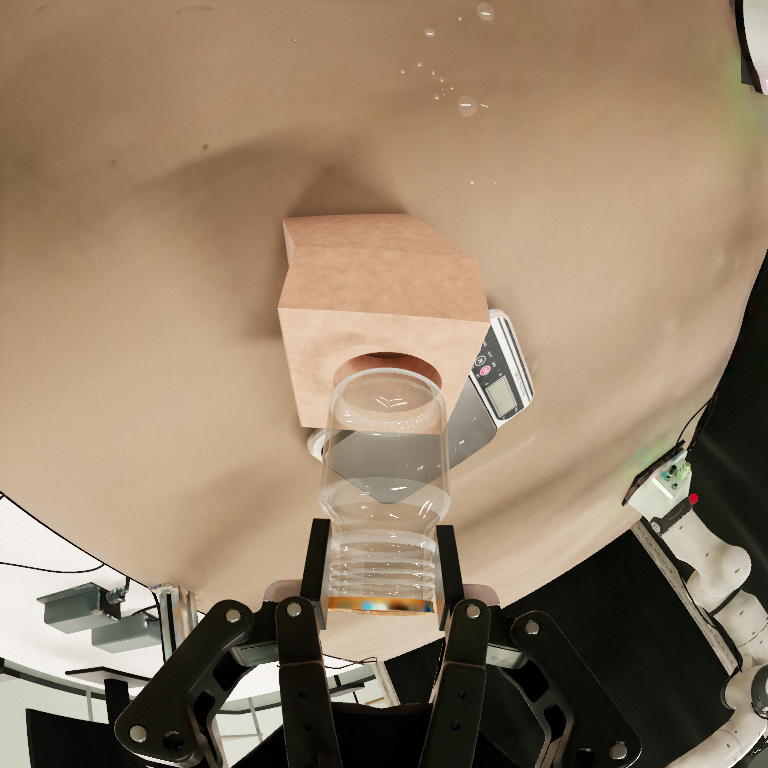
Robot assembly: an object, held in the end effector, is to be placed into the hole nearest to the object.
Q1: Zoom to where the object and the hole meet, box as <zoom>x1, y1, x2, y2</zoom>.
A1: <zoom>40, 220, 500, 680</zoom>
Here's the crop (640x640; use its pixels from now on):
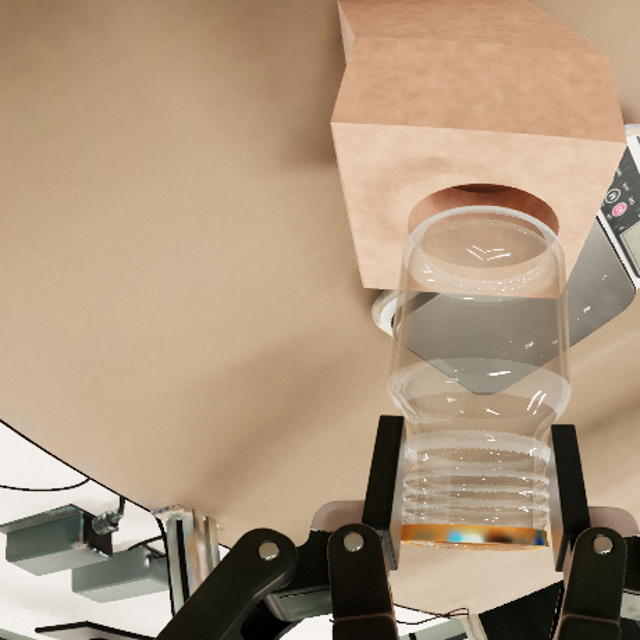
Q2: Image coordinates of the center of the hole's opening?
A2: (482,230)
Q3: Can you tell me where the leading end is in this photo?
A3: (484,248)
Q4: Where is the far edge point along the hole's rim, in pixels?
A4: (482,268)
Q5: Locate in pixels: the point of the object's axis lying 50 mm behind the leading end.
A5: (479,384)
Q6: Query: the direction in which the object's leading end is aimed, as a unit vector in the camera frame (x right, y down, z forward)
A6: [0.04, -0.80, 0.59]
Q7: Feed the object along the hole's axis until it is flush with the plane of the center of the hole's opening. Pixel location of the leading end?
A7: (484,219)
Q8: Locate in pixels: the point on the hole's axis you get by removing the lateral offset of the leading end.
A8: (482,258)
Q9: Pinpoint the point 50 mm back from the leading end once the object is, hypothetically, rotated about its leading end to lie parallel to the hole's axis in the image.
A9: (481,386)
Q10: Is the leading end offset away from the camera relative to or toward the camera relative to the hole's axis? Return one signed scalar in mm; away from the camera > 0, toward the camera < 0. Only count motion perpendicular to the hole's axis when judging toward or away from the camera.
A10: -7.1
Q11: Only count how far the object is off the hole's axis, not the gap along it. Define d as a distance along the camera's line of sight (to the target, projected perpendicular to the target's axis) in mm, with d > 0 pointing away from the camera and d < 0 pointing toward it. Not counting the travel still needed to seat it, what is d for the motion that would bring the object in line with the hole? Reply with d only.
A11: 7.1
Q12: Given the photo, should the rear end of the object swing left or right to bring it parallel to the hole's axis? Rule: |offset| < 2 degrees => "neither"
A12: neither
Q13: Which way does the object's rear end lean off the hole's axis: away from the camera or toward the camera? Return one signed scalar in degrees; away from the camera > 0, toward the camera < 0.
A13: -3
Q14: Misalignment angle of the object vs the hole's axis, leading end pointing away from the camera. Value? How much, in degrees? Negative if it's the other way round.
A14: 3
